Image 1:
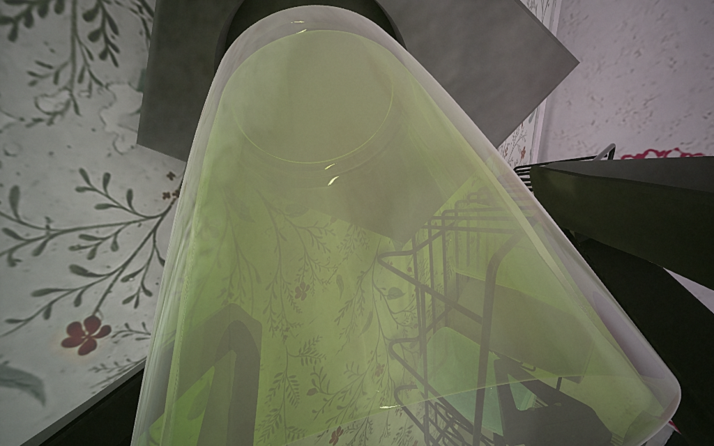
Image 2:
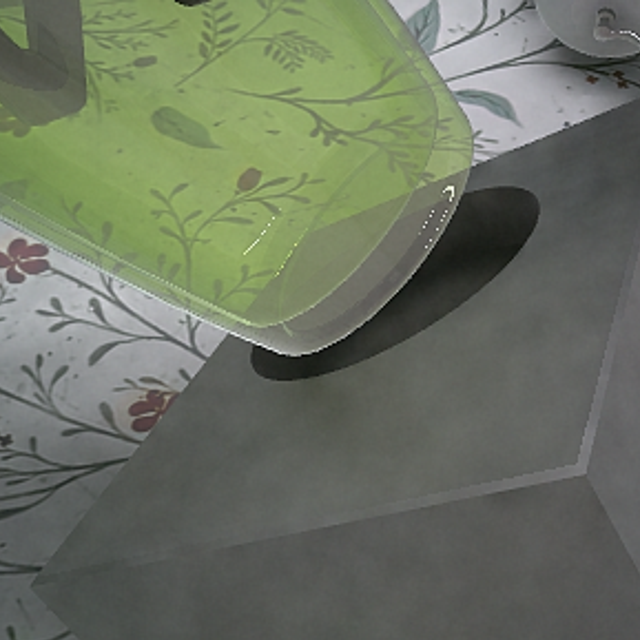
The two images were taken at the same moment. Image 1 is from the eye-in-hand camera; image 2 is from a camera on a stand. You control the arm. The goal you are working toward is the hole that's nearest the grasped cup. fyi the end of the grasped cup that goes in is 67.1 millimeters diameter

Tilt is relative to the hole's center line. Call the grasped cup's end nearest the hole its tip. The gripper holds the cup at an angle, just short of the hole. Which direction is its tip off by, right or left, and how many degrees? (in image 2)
Right, 18.5 degrees
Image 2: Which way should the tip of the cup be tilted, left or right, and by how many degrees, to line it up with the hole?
Left, 18.5 degrees
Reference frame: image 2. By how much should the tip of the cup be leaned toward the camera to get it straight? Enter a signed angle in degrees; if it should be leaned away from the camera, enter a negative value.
7.9°
